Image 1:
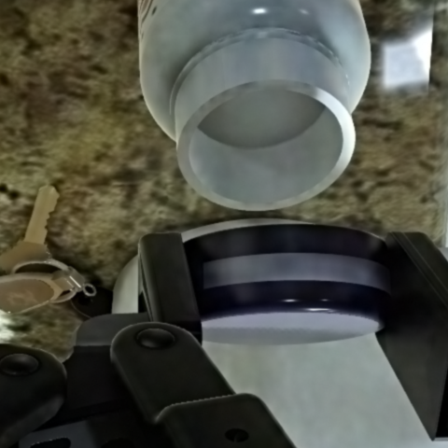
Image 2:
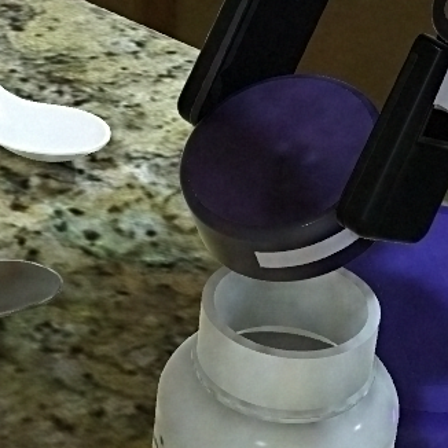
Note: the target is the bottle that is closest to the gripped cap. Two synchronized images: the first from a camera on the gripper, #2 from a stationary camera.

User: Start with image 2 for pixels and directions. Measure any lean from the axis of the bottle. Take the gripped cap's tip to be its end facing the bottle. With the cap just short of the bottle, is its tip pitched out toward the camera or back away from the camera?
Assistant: Back away from the camera
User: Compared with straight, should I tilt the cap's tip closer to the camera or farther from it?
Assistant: Closer to the camera.
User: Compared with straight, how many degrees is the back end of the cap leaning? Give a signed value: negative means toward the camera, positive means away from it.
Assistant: -20.3°
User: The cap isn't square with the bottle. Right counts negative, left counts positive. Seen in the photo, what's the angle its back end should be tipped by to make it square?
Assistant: -17.3°
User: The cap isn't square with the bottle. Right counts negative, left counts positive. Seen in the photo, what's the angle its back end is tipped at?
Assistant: 17.3°
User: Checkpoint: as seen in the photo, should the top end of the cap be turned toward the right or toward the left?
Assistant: right
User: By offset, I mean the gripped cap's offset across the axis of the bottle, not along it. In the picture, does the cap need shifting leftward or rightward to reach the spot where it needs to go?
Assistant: It needs shifting rightward.
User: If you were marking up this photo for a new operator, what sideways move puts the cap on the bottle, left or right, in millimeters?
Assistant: Right, 1.3 mm
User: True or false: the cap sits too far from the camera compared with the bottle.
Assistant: False
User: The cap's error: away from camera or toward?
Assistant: Toward the camera.
